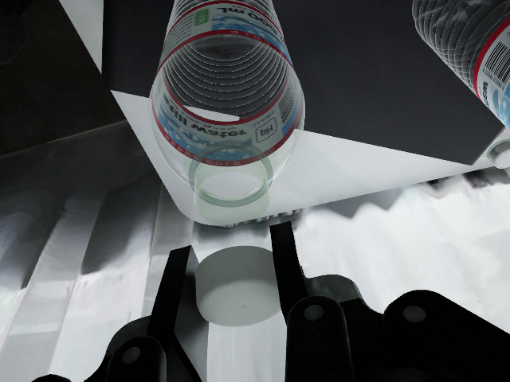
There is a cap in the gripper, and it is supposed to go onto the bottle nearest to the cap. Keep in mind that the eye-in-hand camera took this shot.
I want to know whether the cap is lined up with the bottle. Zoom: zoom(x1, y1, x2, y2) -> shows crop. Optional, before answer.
zoom(120, 80, 350, 310)
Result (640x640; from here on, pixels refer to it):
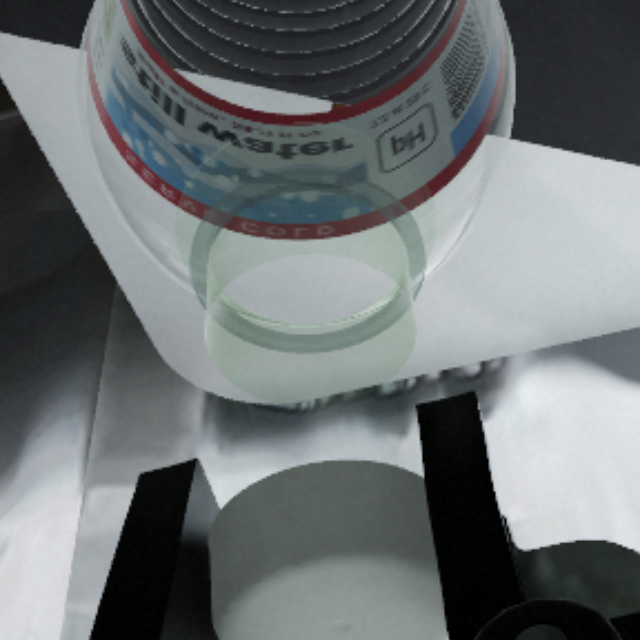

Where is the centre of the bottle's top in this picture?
[309, 272]

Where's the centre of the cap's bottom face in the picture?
[331, 538]

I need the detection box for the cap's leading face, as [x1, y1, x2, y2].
[207, 459, 452, 605]

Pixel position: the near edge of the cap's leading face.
[328, 460]

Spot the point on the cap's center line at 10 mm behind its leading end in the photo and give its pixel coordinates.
[340, 616]

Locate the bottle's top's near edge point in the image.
[304, 175]

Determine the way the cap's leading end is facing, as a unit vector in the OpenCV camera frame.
[-0.13, -0.68, 0.73]

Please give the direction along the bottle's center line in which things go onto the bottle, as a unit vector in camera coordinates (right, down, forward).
[-0.07, -0.68, 0.73]

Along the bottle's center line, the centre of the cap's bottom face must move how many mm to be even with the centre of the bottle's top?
26.8 mm

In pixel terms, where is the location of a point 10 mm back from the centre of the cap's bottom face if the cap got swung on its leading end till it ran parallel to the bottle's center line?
[335, 617]

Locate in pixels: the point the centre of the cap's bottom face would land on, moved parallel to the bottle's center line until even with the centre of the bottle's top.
[323, 367]

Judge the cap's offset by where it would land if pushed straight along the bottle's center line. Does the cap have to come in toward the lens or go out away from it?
in

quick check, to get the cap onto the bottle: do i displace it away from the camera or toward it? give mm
toward the camera, 16.5 mm
